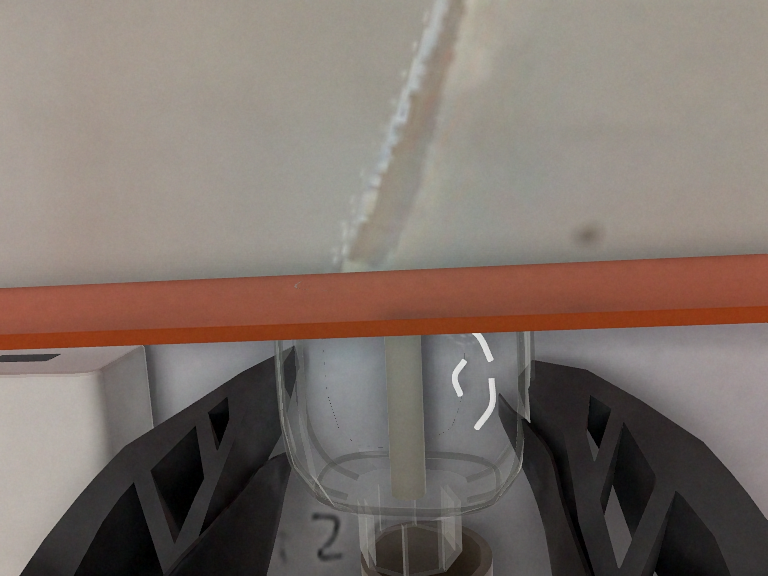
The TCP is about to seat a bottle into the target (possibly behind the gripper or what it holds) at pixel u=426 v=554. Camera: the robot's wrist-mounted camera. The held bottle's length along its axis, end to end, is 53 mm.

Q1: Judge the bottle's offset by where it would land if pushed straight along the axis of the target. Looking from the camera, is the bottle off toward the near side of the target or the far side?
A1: Far side
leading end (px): (410, 549)
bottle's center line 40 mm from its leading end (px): (402, 349)
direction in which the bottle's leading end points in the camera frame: [0.04, 0.99, 0.16]
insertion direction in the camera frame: [0.05, 0.98, 0.17]
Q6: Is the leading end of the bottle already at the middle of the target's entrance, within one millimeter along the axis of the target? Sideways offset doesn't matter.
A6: yes
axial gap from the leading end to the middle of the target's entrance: 0.2 mm
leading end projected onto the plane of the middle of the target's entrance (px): (410, 550)
